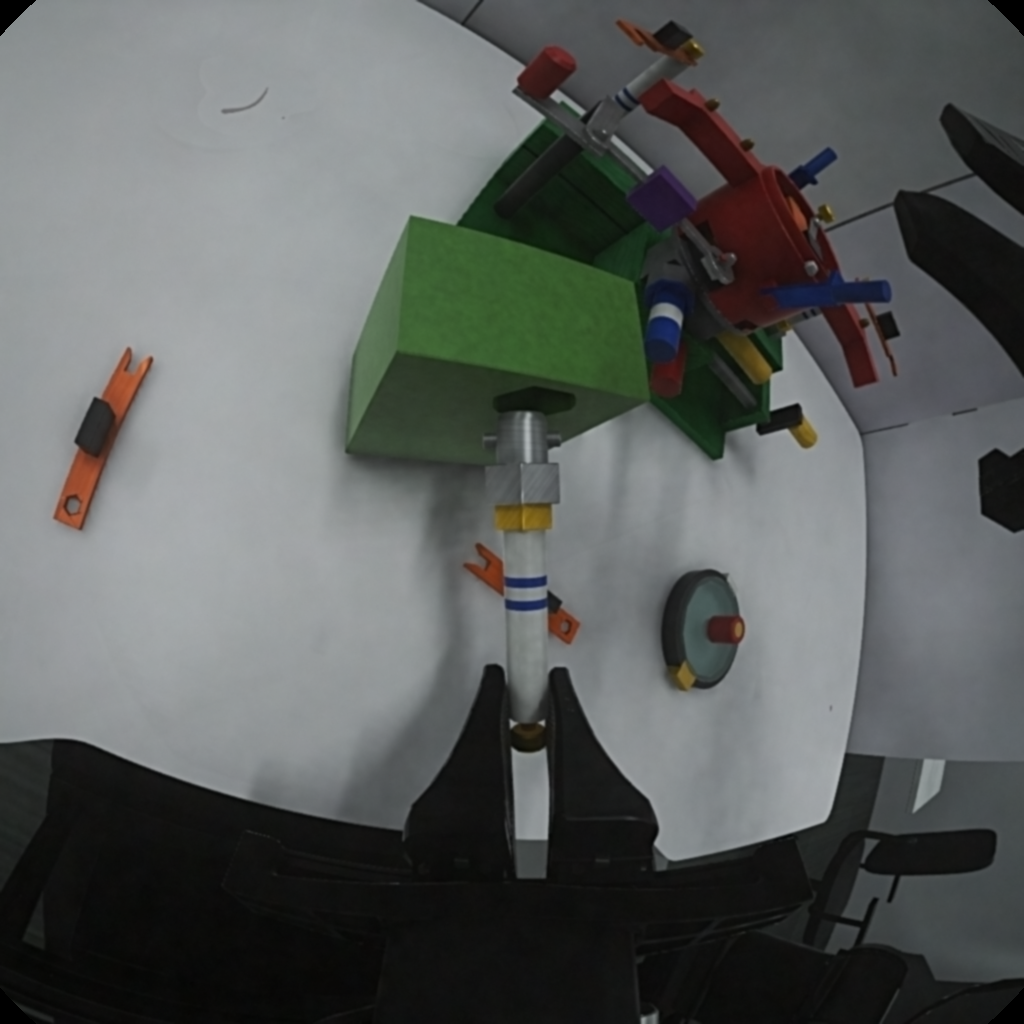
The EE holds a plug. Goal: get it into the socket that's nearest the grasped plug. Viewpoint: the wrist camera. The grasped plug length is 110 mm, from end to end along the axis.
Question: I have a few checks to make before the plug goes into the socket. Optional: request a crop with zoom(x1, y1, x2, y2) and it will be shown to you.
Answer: zoom(240, 320, 630, 710)
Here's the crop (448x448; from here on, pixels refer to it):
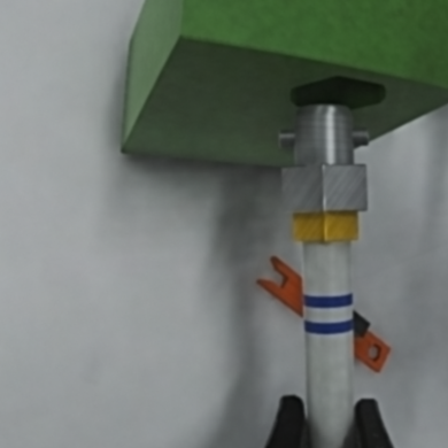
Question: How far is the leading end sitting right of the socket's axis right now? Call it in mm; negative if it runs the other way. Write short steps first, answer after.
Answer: Leading end at [323, 108], socket at [338, 95]
Gap along the axis ≈ 3.0 mm
Pushed straight in, it lands at [322, 98]
Its miss has a component of 15.4 px left
Scale that way ≈ 3.68 px/mm
Offset = 15.4 / 3.68 = 4.2 mm
So: -4.2
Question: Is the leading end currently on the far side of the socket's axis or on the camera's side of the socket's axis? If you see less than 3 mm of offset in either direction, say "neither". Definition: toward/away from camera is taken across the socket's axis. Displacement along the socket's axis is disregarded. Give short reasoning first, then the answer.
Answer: Leading end at [323, 108], socket at [338, 95]
Gap along the axis ≈ 3.0 mm
Pushed straight in, it lands at [322, 98]
Its miss has a component of 2.2 px away from the camera
Scale that way ≈ 1.33 px/mm
Offset = 2.2 / 1.33 = 1.7 mm
So: neither
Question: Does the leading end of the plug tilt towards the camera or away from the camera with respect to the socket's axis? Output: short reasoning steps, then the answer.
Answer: If it were straight, the plug would be seen about 70° from end-on
It's seen about 80° from end-on
Its tail end leans 80 - 70 = 10° away from the camera, so its leading end points towards the camera
So: towards
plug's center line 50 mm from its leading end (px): [327, 292]
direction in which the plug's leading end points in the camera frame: [-0.03, -1.00, -0.02]
